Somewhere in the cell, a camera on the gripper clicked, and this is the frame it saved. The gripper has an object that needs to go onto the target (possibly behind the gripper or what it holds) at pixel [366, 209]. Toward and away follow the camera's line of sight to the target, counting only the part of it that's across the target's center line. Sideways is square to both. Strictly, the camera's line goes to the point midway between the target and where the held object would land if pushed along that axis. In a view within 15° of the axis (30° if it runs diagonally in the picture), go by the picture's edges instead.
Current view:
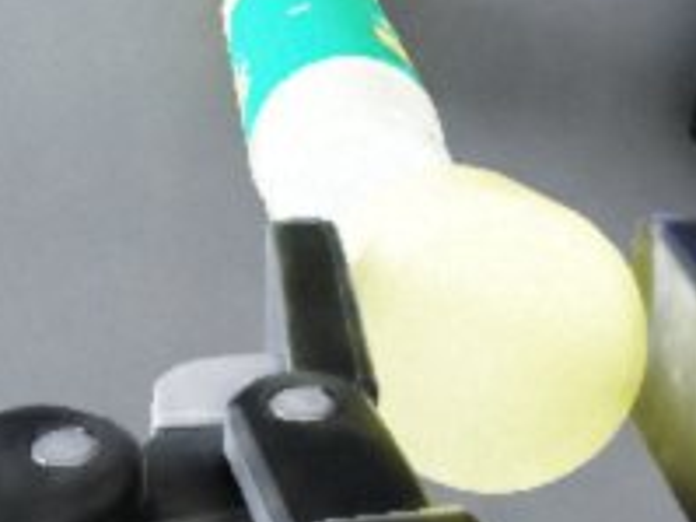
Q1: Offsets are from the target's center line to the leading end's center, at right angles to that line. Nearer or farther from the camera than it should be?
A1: nearer

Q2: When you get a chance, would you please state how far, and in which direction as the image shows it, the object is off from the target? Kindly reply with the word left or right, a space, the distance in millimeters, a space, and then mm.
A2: right 5.7 mm

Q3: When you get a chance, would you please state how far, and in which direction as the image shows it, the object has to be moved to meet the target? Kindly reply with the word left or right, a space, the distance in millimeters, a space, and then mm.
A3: left 5.7 mm

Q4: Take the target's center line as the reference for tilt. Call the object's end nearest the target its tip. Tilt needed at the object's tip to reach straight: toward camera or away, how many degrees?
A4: Toward, 14.0°
